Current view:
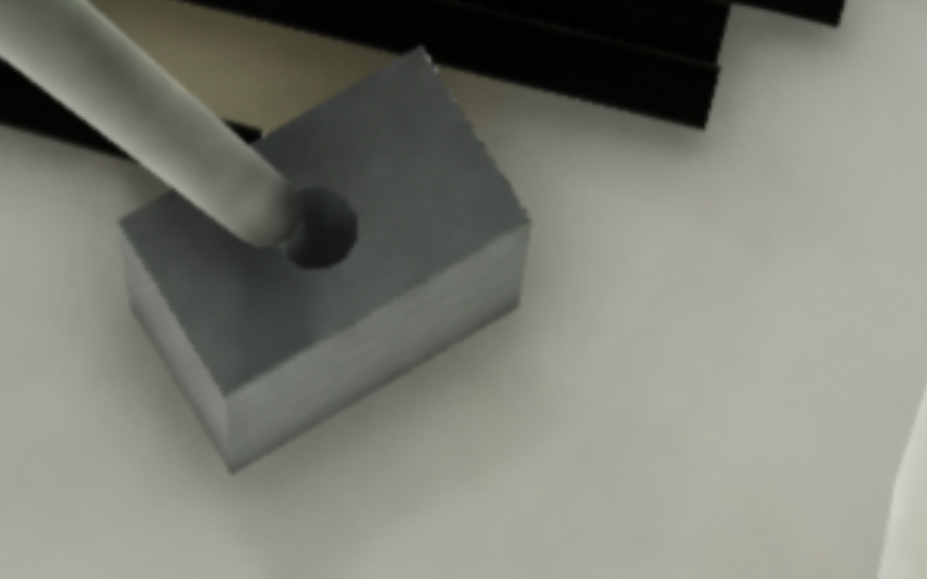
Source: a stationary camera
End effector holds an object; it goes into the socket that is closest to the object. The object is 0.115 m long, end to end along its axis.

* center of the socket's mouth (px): (315, 228)
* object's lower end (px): (265, 210)
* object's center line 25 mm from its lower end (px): (204, 160)
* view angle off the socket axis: 13.9 degrees
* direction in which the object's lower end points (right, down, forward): [0.18, 0.12, 0.98]
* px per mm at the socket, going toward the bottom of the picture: 16.8
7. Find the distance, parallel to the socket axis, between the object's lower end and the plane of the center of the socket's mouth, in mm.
Hard to tell from nearly end-on: about 0 to 10 mm. A look from the side would help.
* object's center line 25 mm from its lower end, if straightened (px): (260, 95)
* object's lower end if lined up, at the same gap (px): (315, 219)
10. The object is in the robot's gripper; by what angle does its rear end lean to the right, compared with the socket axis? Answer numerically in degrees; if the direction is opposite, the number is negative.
-7.0
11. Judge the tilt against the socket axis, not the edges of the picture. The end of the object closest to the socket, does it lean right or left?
It leans right.
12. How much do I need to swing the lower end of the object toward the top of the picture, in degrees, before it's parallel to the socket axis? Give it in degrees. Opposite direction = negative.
-7.8
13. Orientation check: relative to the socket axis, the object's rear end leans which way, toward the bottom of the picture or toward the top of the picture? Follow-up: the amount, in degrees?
7.8 degrees down
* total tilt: 10.5 degrees
